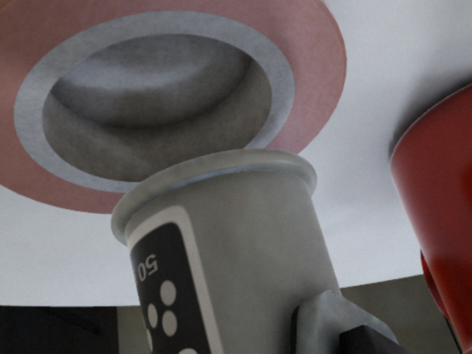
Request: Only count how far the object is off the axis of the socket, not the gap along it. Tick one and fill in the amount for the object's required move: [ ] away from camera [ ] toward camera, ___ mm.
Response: Toward camera, 12 mm
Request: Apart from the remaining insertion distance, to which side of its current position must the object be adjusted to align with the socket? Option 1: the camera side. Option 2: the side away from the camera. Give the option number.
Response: 1
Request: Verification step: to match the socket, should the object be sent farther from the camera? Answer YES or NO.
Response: NO
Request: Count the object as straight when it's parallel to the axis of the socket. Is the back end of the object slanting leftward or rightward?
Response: It slants rightward.
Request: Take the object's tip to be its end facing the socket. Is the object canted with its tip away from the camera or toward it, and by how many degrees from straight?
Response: Tip toward the camera, 6°
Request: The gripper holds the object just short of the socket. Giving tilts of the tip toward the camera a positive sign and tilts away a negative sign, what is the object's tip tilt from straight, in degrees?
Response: +6°
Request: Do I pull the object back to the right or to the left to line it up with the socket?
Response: left
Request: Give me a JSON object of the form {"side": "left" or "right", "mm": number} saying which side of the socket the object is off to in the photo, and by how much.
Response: {"side": "right", "mm": 8}
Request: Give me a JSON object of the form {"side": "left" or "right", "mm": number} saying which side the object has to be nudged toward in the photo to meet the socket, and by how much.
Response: {"side": "left", "mm": 8}
